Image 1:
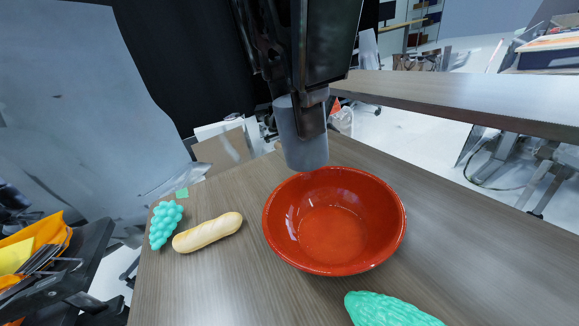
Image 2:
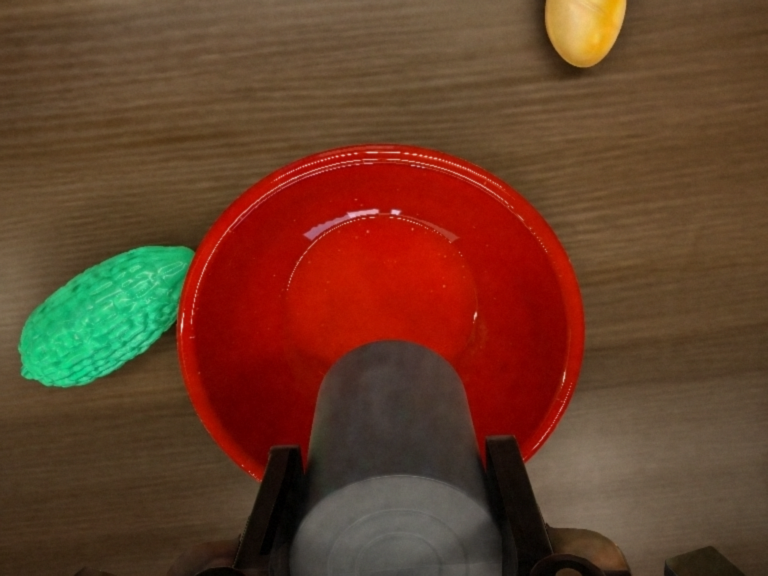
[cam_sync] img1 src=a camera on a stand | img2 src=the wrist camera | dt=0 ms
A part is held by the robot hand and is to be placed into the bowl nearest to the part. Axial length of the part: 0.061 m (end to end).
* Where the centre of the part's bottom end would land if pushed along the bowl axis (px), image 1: [315, 207]
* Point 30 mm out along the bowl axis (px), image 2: [381, 389]
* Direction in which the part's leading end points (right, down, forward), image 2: [0.00, -0.34, 0.94]
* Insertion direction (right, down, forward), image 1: [0.19, 0.82, 0.53]
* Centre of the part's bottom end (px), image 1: [307, 159]

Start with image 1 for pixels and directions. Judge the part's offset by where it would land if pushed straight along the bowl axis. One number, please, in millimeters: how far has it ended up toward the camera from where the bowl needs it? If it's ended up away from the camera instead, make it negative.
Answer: +2.8 mm

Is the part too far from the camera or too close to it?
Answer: Too close to the camera, by 2.8 mm.
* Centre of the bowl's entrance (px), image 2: [381, 353]
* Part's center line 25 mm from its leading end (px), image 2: [394, 460]

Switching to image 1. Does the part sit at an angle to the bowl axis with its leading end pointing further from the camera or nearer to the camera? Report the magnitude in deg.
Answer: 0.1° further
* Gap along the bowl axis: 67.7 mm
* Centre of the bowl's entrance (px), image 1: [327, 204]
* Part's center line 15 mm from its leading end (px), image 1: [305, 146]
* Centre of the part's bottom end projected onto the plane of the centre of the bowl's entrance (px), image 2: [388, 318]

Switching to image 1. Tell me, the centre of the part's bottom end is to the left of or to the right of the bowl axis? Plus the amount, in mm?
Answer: 14.8 mm left

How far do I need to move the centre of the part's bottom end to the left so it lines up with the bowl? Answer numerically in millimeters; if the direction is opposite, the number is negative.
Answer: -14.8
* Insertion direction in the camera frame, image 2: [-0.01, -0.33, 0.95]
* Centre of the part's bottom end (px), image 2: [392, 407]
